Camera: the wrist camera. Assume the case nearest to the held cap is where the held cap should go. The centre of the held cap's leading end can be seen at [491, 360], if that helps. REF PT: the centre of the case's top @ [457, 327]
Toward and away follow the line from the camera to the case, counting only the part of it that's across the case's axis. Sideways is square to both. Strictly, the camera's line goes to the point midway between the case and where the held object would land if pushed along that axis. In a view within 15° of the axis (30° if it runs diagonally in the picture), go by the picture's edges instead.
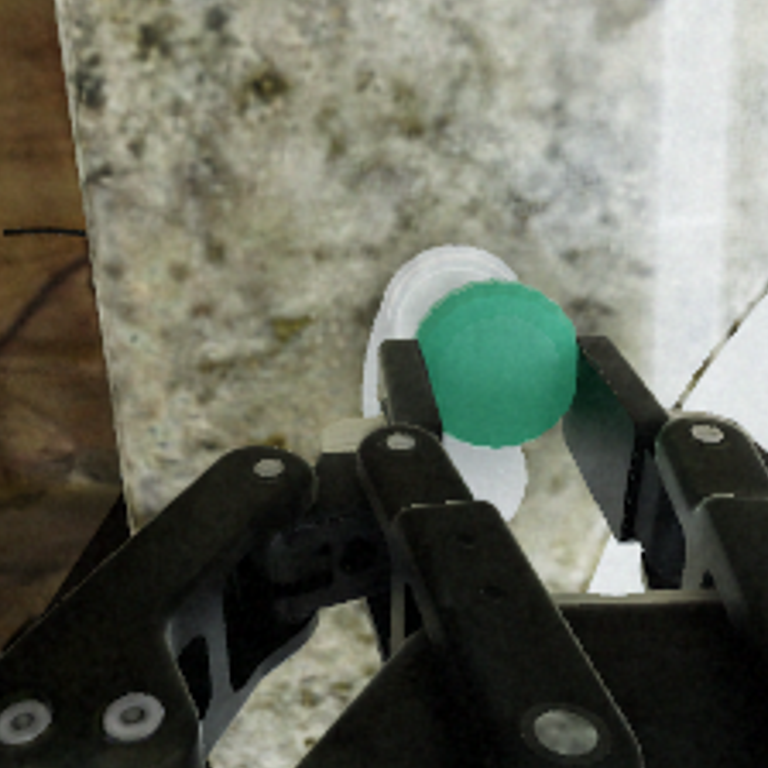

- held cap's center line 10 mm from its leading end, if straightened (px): [498, 375]
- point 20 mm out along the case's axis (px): [466, 354]
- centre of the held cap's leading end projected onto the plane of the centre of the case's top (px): [487, 351]
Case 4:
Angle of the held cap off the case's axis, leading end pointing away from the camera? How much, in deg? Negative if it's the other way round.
1
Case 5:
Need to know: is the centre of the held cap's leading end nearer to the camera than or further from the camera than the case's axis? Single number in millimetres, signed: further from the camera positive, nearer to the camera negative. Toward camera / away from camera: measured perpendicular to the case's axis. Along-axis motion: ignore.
7
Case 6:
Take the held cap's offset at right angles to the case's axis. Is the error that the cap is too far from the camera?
Yes
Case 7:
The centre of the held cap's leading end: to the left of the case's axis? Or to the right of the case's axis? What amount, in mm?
right, 4 mm
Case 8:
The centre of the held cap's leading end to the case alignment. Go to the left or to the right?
left
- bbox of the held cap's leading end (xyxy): [407, 277, 577, 439]
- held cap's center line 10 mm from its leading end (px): [498, 374]
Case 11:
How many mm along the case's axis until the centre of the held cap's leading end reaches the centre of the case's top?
Can't tell exactly from nearly end-on: roughly 1 to 20 mm. A look from the side would settle it.
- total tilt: 1 degree
